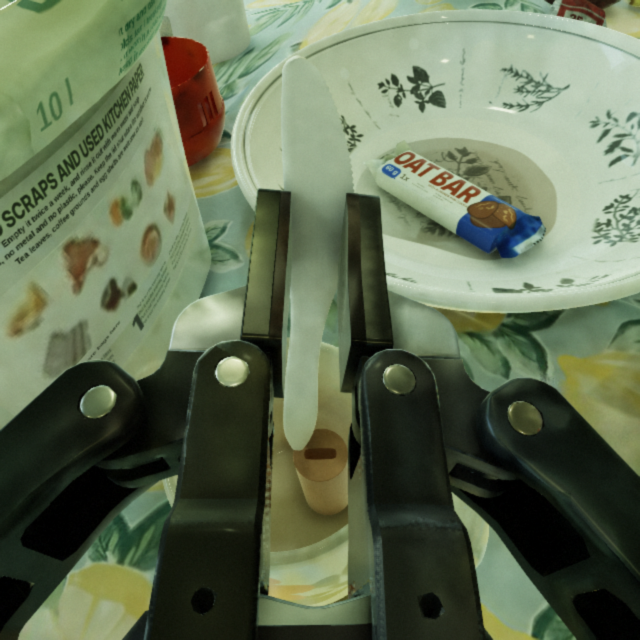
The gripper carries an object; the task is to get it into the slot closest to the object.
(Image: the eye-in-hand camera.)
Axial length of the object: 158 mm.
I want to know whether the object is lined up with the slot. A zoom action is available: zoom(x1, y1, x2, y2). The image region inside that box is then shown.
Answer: zoom(220, 390, 360, 530)
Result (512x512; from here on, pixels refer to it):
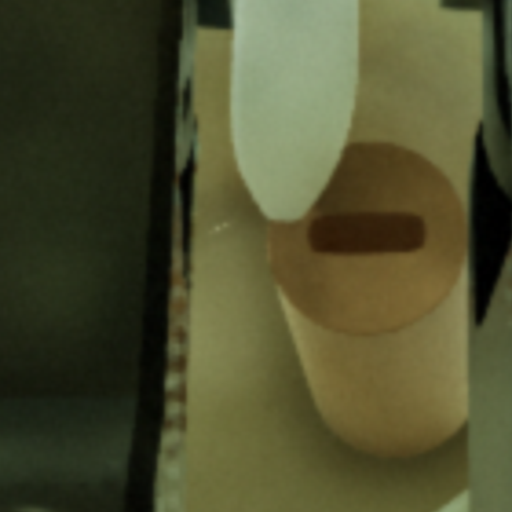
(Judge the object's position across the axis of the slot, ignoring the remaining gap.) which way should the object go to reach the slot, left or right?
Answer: right
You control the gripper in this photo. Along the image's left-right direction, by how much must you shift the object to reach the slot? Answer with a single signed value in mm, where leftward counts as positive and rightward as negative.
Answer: -8.7 mm
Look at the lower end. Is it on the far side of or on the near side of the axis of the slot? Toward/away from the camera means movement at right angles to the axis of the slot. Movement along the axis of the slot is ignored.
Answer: far side
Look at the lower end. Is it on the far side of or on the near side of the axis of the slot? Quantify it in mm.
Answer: 2.9 mm to the far side
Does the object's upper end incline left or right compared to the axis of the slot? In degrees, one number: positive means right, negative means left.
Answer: 8
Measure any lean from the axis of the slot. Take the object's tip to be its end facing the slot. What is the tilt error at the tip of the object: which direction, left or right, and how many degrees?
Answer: Left, 8°
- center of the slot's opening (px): [367, 233]
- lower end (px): [284, 215]
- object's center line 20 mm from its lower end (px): [289, 139]
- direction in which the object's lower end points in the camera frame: [-0.06, 0.61, 0.79]
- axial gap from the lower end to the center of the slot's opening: 4.4 mm
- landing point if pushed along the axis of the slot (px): [288, 230]
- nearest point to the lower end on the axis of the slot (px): [363, 218]
